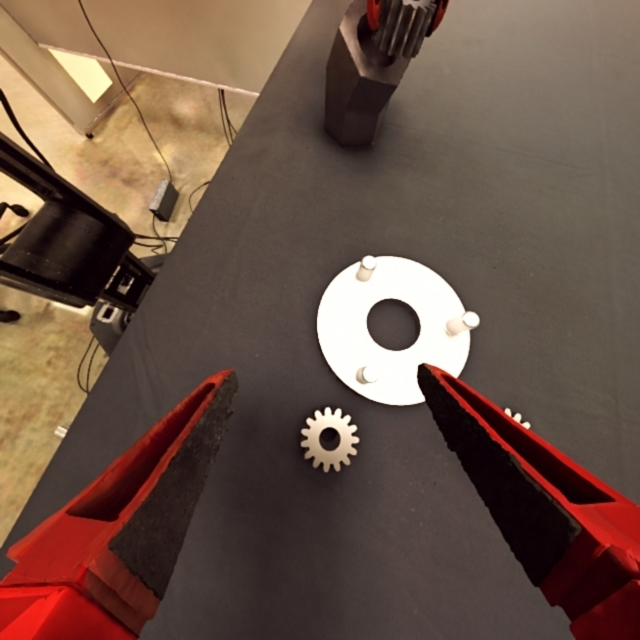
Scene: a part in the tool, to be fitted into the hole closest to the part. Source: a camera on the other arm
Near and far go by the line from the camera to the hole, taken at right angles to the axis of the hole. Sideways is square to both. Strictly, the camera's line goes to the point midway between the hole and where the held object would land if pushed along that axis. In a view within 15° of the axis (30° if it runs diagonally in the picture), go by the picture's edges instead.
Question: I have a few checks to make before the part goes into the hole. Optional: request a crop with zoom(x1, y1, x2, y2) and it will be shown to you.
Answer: zoom(300, 0, 480, 180)
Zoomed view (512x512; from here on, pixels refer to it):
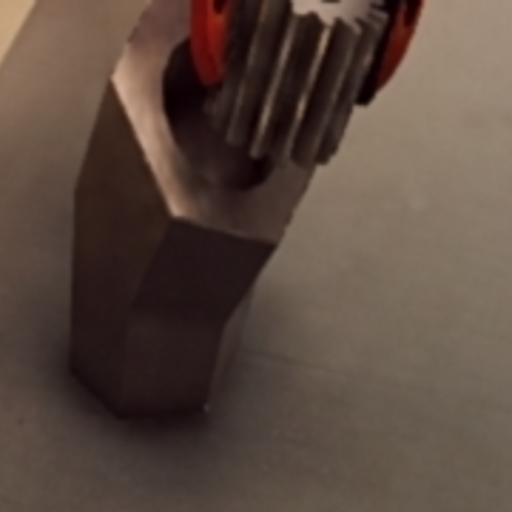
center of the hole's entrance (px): (224, 113)
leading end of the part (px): (270, 129)
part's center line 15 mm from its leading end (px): (295, 50)
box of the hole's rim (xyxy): [162, 32, 283, 190]
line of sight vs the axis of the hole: 54 degrees
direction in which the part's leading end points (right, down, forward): [-0.15, 0.33, 0.93]
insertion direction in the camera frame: [-0.29, -0.08, 0.96]
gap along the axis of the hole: 11.8 mm
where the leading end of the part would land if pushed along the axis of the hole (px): (247, 170)
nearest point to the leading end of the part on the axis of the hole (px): (245, 67)

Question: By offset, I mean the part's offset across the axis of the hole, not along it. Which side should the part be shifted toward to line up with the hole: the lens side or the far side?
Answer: the far side

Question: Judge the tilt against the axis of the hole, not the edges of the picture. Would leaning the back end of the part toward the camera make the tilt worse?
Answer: No

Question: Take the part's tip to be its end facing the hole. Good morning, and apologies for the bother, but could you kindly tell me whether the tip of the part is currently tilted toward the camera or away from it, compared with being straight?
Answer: Toward
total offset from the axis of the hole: 16.7 mm
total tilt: 25 degrees
